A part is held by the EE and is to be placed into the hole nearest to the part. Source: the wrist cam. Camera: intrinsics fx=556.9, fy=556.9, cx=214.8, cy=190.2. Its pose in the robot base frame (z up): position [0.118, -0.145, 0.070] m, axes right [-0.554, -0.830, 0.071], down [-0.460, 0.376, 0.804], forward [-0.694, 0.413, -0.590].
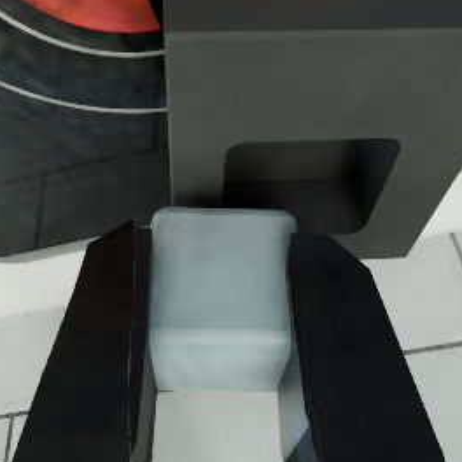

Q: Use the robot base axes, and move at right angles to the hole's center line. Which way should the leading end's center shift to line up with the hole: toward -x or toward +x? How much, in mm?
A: -x, 3.5 mm
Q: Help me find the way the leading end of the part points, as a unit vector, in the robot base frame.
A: [-0.04, -0.07, -1.00]
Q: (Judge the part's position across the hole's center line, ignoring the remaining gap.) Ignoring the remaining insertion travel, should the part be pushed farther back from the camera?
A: No.
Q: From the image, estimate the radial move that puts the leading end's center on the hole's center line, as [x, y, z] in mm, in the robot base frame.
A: [-3.5, -16.1, 0.0]
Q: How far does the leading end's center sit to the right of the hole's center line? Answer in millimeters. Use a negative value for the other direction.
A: -16.0
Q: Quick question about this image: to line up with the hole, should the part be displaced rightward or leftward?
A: It should be displaced rightward.
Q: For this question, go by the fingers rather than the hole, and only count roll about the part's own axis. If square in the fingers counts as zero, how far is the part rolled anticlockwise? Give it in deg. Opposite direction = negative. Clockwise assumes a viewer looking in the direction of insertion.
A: 0
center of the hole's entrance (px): [302, 194]
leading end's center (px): [221, 240]
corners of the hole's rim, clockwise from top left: [226, 142], [406, 137], [361, 233], [218, 239]
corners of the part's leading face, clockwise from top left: [153, 201], [295, 205], [278, 271], [160, 269]
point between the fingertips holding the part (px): [222, 261]
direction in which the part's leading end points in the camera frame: [0.01, -0.81, 0.58]
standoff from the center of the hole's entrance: 5.2 mm
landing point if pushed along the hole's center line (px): [219, 217]
